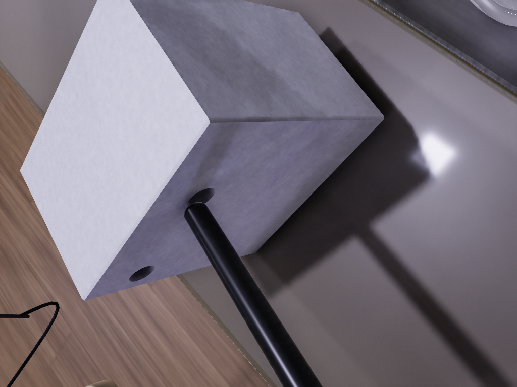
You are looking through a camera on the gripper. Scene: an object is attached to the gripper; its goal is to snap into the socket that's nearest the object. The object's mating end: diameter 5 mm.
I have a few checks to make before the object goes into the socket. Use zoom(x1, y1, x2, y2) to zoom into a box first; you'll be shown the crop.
zoom(120, 170, 290, 340)
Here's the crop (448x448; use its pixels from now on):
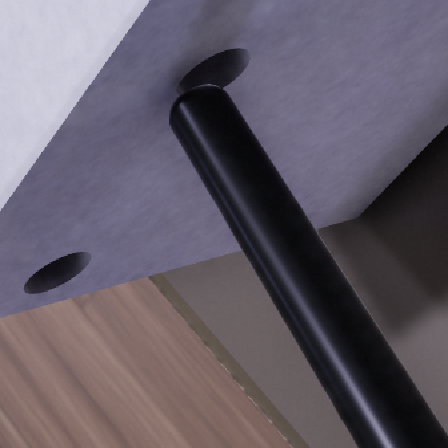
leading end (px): [193, 100]
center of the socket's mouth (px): [213, 74]
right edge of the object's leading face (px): [221, 83]
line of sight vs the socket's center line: 67°
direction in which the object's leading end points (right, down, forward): [-0.51, -0.72, 0.47]
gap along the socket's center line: 1 mm
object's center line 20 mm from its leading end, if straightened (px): [342, 345]
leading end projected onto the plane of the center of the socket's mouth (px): [185, 87]

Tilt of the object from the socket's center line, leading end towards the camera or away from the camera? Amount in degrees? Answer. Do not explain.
away, 8°

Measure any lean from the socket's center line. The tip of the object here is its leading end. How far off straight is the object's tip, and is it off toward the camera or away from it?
8°, away from the camera

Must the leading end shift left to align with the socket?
no

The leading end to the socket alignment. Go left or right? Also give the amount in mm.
right, 2 mm

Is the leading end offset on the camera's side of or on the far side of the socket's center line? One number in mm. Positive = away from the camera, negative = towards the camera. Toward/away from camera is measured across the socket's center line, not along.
-1

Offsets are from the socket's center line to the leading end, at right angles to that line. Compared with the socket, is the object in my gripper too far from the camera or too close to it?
It's too close to the camera.
